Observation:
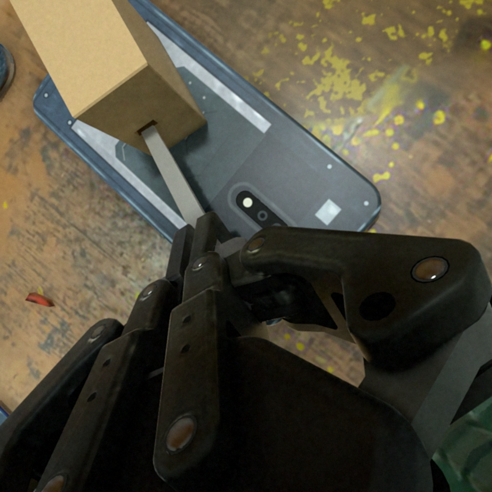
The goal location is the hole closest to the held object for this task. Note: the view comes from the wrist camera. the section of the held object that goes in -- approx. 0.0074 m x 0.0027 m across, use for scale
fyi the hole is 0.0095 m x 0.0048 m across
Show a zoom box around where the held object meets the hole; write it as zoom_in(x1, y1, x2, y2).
zoom_in(100, 90, 200, 190)
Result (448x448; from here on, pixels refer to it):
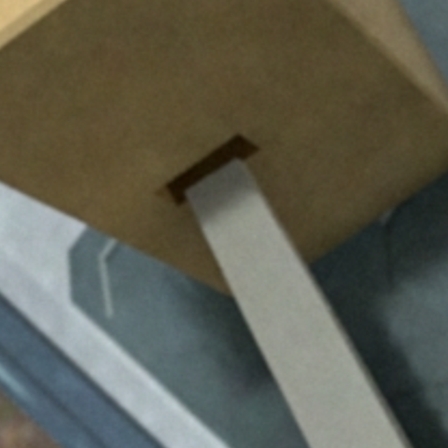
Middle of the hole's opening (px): (207, 170)
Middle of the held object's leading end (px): (214, 177)
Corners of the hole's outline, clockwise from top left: (152, 193), (238, 132), (261, 148), (177, 207)
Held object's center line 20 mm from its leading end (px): (320, 372)
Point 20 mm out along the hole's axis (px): (314, 361)
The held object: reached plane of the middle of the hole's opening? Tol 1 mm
Yes
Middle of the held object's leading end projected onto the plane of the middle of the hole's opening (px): (211, 171)
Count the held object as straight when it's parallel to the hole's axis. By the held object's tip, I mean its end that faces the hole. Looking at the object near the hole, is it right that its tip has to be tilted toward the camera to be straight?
No
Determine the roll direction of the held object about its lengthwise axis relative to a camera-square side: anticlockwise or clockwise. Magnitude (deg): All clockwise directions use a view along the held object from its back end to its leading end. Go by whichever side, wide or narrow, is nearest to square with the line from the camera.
Anticlockwise, 14°
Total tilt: 3°
